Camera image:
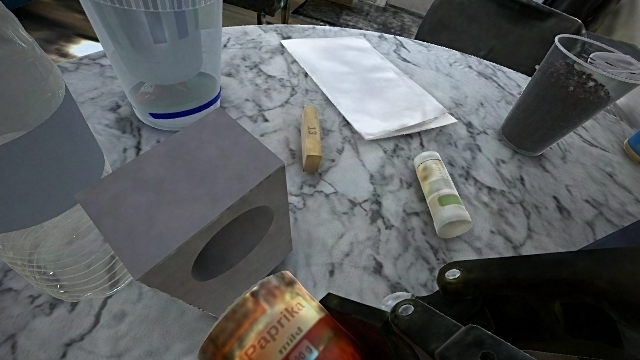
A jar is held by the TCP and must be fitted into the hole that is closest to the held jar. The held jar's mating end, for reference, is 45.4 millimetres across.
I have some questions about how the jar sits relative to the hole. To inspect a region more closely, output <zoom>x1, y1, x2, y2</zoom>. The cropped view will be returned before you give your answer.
<zoom>0, 40, 320, 360</zoom>
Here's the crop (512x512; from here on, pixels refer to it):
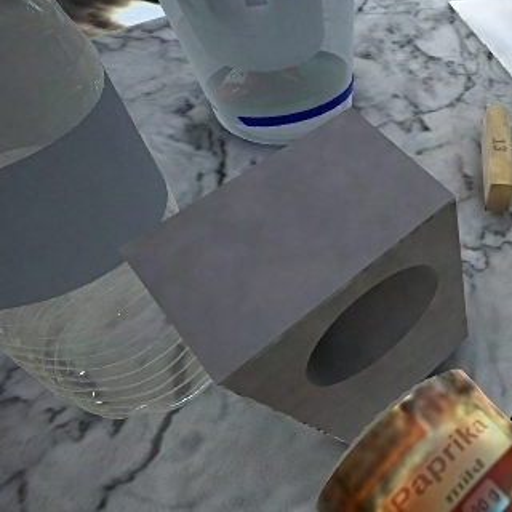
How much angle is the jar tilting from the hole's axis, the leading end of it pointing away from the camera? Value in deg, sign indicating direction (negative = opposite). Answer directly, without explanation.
3
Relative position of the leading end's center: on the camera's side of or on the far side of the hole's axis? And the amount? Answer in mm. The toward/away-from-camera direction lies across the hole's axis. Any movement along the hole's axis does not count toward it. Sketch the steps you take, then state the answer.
Leading end at [390, 430], hole at [379, 325]
Gap along the axis ≈ 25.8 mm
Pushed straight in, it lands at [329, 358]
Its miss has a component of 7.6 px towards the camera
Scale that way ≈ 1.35 px/mm
Offset = 7.6 / 1.35 = 5.6 mm
=> camera's side, 5.6 mm
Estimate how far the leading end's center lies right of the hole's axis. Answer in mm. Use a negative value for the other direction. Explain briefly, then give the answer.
Leading end at [390, 430], hole at [379, 325]
Gap along the axis ≈ 25.8 mm
Pushed straight in, it lands at [329, 358]
Its miss has a component of 59.1 px left
Scale that way ≈ 3.85 px/mm
Offset = 59.1 / 3.85 = 15.4 mm
=> -15.4
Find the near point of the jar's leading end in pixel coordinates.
[370, 415]
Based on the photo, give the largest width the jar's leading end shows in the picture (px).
173 px
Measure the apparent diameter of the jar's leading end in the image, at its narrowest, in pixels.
43 px
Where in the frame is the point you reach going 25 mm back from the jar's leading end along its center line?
[459, 509]
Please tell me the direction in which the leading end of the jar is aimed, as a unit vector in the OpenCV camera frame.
[-0.73, -0.57, 0.37]
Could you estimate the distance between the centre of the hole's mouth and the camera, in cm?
14.6 cm
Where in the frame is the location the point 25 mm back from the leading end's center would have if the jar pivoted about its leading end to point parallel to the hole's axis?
[458, 510]
